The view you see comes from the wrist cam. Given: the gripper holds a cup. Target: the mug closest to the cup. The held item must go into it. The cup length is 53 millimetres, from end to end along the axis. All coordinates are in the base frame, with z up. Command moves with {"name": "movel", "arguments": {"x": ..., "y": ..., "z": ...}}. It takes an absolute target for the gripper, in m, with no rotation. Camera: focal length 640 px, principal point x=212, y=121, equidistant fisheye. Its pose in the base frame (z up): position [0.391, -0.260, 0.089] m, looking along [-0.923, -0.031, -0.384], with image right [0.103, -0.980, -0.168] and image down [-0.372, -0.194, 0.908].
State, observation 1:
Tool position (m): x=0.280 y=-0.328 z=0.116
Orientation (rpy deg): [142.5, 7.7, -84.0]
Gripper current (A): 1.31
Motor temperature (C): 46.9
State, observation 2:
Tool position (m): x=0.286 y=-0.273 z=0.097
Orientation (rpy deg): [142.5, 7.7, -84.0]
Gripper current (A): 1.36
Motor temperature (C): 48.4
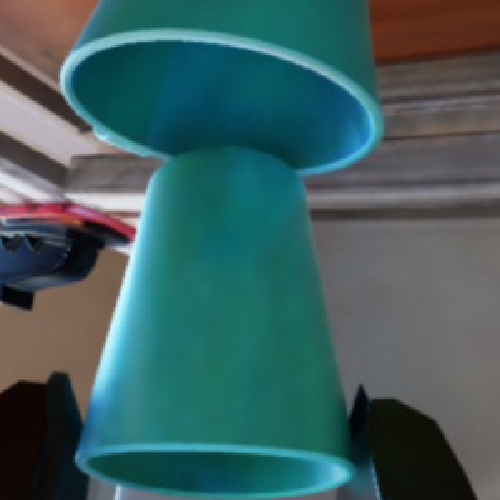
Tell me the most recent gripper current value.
1.36 A
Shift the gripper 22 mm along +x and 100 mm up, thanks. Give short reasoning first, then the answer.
Now at x=0.286 y=-0.273 z=0.097
Move by x=0.022 y=0.000 z=0.100
x: 0.286 + 0.022 = 0.308
y: -0.273 + 0.000 = -0.273
z: 0.097 + 0.100 = 0.197
Answer: {"name": "movel", "arguments": {"x": 0.308, "y": -0.273, "z": 0.197}}
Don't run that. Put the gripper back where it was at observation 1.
{"name": "movel", "arguments": {"x": 0.280, "y": -0.328, "z": 0.116}}
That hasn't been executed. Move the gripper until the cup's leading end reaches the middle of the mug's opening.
{"name": "movel", "arguments": {"x": 0.297, "y": -0.269, "z": 0.087}}
